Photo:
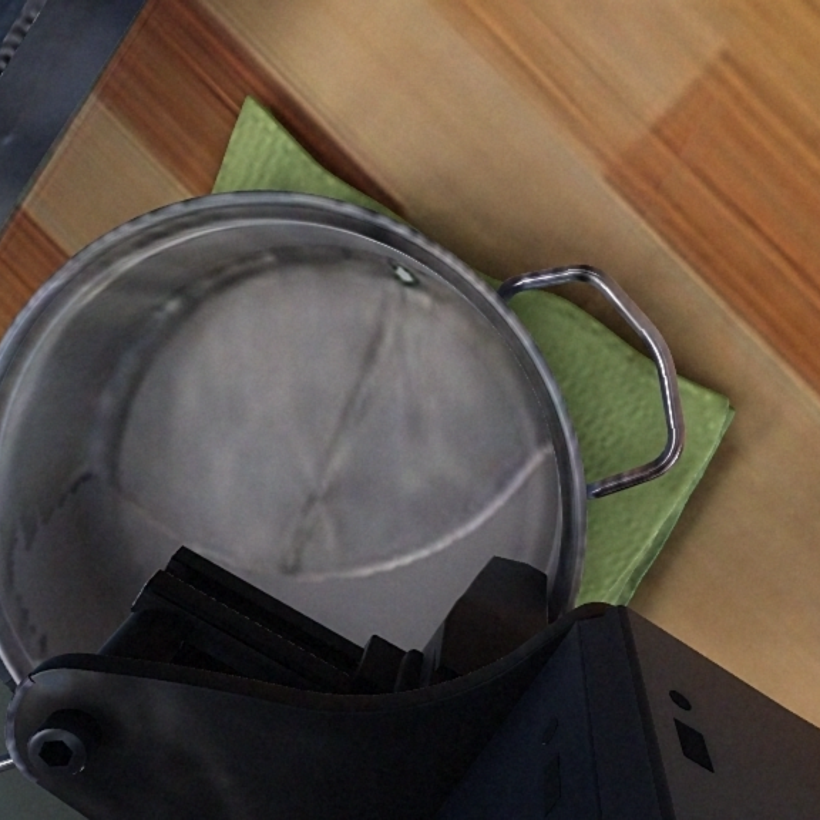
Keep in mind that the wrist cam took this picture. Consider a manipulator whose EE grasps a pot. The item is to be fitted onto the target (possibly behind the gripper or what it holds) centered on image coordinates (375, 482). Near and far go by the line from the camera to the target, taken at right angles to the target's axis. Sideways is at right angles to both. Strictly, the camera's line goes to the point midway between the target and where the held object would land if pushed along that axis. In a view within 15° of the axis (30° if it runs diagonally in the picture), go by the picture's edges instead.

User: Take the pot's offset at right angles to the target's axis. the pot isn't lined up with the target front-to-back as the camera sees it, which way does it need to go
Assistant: forward, toward the camera
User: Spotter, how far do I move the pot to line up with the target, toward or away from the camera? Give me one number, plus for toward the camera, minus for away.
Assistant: +2 mm
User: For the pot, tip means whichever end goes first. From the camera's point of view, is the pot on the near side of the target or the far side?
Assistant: The far side.
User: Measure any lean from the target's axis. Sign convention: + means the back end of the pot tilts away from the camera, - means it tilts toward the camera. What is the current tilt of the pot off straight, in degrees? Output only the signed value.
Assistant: -14
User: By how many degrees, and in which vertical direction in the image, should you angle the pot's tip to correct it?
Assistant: 2° up
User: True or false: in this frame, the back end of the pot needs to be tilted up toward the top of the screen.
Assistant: False
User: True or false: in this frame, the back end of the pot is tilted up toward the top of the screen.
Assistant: True
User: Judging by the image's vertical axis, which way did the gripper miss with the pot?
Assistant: Up
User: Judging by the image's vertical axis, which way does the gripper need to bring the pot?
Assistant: Down
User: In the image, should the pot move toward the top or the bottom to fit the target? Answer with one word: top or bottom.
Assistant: bottom
